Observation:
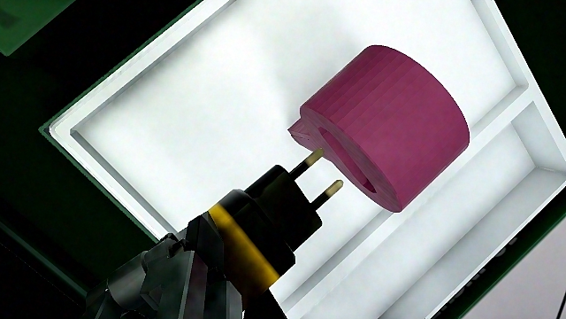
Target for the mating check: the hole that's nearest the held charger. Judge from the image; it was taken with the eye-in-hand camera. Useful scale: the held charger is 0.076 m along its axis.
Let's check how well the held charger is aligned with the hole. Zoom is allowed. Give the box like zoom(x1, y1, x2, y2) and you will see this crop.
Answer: zoom(150, 40, 410, 300)
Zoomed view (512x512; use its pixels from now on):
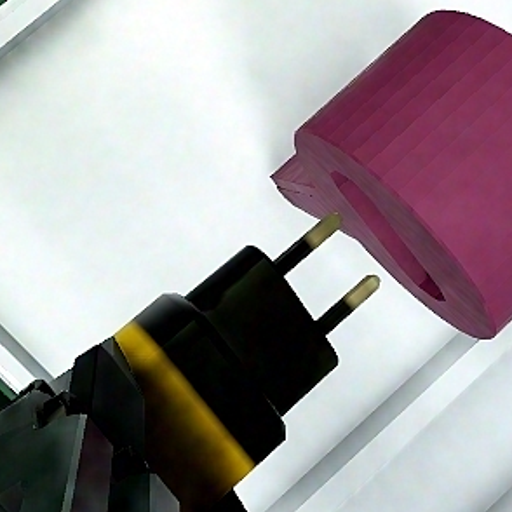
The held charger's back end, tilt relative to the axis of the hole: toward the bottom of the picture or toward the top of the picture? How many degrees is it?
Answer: up, 1°
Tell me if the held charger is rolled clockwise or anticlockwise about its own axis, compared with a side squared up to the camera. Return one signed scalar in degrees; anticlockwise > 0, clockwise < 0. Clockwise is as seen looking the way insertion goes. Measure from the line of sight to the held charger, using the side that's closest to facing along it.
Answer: -30
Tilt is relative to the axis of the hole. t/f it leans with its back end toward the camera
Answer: true
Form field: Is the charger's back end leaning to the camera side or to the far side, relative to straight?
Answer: The back end leans 7° to the camera side.
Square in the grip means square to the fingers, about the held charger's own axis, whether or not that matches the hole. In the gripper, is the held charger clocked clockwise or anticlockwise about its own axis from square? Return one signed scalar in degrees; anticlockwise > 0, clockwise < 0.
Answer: -6
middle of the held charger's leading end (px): [358, 247]
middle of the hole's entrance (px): [387, 237]
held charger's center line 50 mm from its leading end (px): [184, 399]
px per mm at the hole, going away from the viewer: 0.9
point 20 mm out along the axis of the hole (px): [321, 298]
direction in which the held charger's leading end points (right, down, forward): [0.75, -0.63, 0.22]
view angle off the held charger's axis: 73°
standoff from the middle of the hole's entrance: 6.3 mm
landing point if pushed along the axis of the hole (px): [379, 228]
